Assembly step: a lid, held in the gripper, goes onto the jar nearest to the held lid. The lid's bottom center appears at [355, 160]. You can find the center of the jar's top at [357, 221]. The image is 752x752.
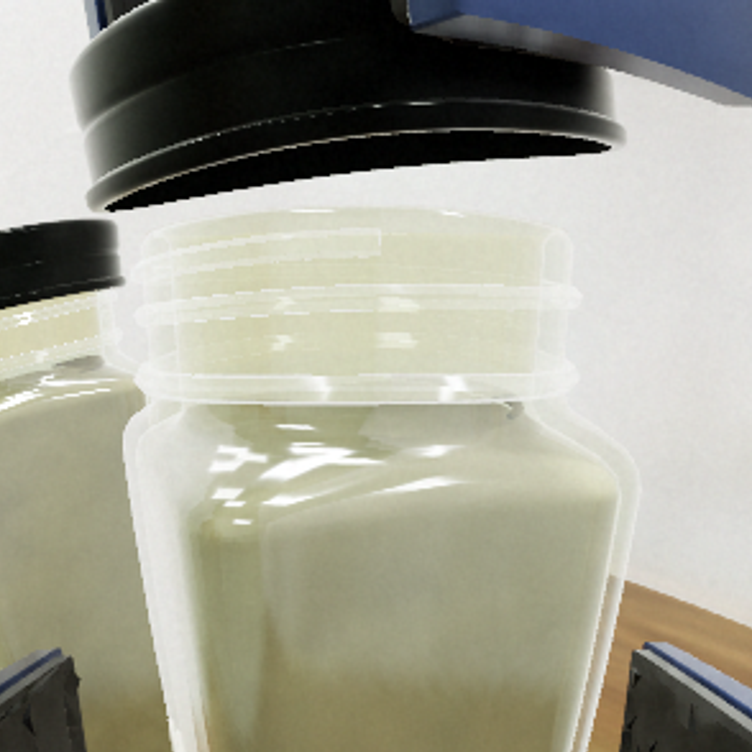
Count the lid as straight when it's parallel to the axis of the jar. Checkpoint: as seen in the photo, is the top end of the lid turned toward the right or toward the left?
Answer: left
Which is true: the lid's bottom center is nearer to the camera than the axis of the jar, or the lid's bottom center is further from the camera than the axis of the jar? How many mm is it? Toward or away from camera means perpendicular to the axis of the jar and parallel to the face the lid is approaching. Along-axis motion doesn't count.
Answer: Hard to tell from this view: somewhere between 8 mm nearer and 6 mm further. I'd look again from closer, or from another side.
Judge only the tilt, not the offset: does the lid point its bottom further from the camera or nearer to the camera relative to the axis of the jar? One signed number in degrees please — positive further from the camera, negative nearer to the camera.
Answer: 5
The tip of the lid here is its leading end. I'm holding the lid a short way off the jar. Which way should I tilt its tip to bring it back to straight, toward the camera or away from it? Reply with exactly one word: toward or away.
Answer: toward
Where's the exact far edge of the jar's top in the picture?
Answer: [357, 232]
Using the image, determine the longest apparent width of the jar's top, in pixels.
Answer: 431 px
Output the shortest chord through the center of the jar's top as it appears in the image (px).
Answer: 36 px
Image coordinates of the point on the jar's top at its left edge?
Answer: [146, 237]
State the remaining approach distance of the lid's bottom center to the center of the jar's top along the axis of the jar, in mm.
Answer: 5 mm
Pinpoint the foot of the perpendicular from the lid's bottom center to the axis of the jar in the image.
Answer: [357, 166]
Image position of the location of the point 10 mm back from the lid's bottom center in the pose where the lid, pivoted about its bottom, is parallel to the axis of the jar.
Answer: [356, 53]
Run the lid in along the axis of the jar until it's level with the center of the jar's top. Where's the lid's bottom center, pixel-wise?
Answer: [355, 218]
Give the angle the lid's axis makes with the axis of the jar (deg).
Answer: 9 degrees
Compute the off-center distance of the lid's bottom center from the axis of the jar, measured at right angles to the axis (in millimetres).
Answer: 4 mm
